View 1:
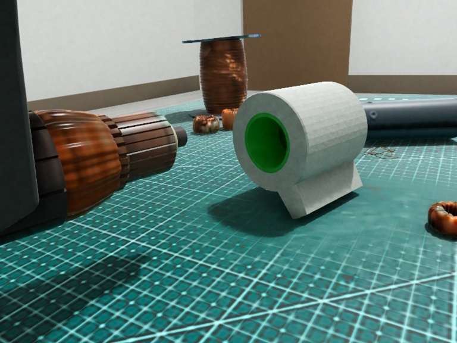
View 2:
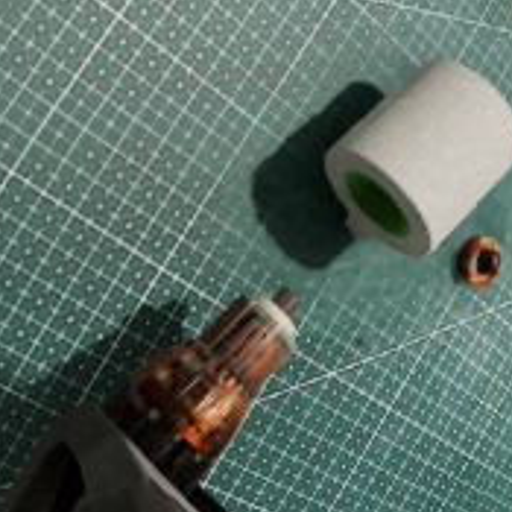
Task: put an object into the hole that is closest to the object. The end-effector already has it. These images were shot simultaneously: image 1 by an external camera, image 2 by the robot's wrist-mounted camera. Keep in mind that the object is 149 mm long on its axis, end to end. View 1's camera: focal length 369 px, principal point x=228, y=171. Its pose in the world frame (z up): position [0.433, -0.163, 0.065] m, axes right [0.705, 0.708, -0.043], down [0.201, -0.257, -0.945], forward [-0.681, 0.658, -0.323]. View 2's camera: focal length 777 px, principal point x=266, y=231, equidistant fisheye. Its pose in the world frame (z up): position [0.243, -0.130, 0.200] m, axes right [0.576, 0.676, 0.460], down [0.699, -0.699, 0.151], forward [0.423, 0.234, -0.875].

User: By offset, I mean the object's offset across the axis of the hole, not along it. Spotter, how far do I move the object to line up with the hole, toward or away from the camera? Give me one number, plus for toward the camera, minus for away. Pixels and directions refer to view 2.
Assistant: -9.9 mm

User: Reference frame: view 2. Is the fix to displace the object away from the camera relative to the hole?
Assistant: Yes

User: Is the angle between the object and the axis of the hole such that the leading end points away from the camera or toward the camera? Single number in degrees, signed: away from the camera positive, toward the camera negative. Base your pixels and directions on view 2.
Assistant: -0.9

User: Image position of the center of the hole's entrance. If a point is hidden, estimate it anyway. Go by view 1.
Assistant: x=266, y=143

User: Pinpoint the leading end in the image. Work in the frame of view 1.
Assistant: x=182, y=136

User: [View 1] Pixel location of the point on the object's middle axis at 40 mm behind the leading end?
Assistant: x=56, y=165

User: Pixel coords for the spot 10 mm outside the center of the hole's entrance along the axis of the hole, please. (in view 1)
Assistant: x=247, y=148

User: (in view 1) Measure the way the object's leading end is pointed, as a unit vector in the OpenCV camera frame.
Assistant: [0.72, -0.25, 0.64]

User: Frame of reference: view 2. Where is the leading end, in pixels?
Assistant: x=293, y=295

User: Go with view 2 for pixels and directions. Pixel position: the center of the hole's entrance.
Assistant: x=376, y=204

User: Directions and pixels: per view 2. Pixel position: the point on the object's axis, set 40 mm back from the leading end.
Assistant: x=179, y=412

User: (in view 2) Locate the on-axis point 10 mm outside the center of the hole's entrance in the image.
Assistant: x=351, y=229

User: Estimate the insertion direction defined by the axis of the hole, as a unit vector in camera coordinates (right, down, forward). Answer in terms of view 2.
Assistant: [0.70, -0.66, 0.26]

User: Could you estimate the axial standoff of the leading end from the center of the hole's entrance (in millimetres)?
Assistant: 36.4 mm

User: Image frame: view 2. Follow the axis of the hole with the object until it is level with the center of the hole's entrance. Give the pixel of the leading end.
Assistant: x=390, y=199

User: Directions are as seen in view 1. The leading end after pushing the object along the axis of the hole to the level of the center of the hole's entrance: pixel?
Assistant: x=259, y=118

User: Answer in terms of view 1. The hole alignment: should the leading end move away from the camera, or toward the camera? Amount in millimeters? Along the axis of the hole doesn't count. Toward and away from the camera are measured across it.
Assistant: toward, 0.4 mm

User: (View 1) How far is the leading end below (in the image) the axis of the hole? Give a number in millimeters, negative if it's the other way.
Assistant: -10.0

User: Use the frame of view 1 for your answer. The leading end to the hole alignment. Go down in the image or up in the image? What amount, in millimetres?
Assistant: down, 10.0 mm
